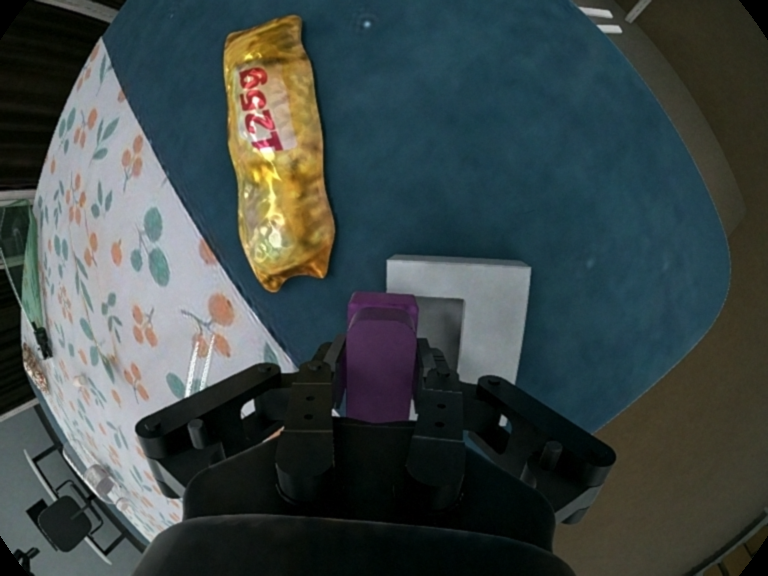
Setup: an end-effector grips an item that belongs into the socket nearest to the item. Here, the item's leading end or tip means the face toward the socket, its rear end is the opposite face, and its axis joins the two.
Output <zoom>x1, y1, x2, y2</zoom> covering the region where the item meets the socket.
<zoom>300, 240, 530, 470</zoom>
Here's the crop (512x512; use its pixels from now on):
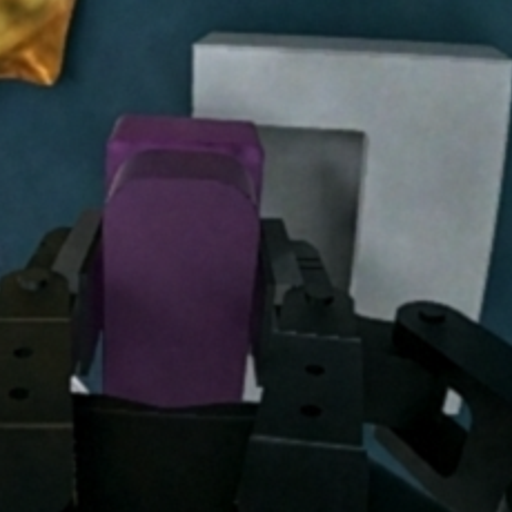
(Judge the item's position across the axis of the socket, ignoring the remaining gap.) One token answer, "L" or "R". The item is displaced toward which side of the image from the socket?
L
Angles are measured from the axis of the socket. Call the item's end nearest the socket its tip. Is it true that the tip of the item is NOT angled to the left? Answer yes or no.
no
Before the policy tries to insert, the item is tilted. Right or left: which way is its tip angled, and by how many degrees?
Left, 11 degrees
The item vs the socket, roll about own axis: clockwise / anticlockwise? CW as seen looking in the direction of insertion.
clockwise
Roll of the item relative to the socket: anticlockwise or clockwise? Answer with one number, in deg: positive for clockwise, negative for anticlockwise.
2
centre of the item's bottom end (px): (181, 246)
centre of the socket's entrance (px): (294, 251)
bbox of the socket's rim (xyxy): [226, 123, 369, 363]
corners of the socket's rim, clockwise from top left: (233, 123), (369, 130), (346, 363), (226, 353)
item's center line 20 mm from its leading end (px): (178, 285)
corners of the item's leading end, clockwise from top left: (117, 113), (257, 120), (237, 359), (114, 352)
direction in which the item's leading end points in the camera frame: [0.02, -0.23, 0.97]
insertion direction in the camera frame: [0.21, -0.21, 0.96]
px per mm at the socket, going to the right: 4.0
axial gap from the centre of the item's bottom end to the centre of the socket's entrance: 11.8 mm
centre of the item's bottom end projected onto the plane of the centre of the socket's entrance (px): (191, 227)
